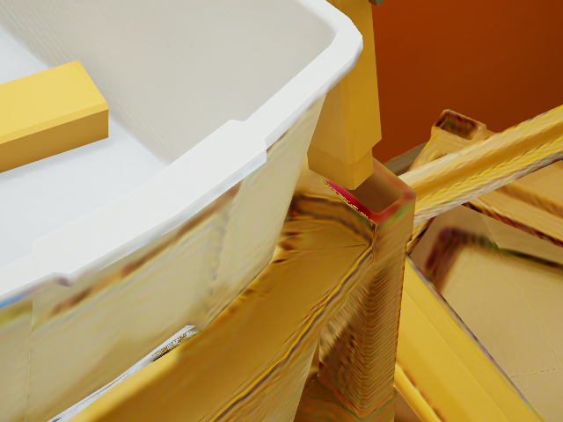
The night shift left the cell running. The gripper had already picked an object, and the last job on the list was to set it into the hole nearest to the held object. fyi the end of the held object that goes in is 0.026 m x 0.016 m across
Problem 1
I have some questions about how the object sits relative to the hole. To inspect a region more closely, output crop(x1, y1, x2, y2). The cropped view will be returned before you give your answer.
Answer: crop(250, 20, 480, 250)
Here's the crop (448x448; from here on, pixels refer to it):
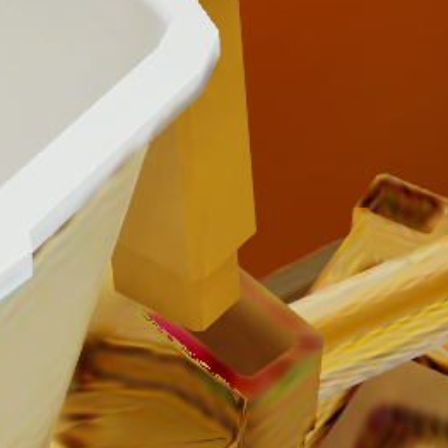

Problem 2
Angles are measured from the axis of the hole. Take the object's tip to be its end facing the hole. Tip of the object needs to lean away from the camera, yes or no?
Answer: Yes

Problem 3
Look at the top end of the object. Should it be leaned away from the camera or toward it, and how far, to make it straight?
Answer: Toward the camera, 5 degrees

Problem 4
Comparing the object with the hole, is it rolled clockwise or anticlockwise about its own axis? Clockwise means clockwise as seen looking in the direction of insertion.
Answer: anticlockwise

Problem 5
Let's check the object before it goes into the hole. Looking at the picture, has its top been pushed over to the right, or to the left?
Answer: Left

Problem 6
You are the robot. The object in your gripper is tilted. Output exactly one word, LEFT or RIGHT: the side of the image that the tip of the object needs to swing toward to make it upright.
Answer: LEFT

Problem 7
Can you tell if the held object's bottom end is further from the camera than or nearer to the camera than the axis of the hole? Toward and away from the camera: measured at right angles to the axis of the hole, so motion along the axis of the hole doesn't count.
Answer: further

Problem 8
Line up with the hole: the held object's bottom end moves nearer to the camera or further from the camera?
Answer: nearer
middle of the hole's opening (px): [231, 325]
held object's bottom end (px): [176, 290]
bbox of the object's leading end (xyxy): [108, 246, 245, 334]
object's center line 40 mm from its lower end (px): [163, 153]
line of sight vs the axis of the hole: 41°
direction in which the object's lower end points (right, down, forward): [0.09, 0.71, 0.70]
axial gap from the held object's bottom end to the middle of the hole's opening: 5 mm
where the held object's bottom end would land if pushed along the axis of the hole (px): [175, 304]
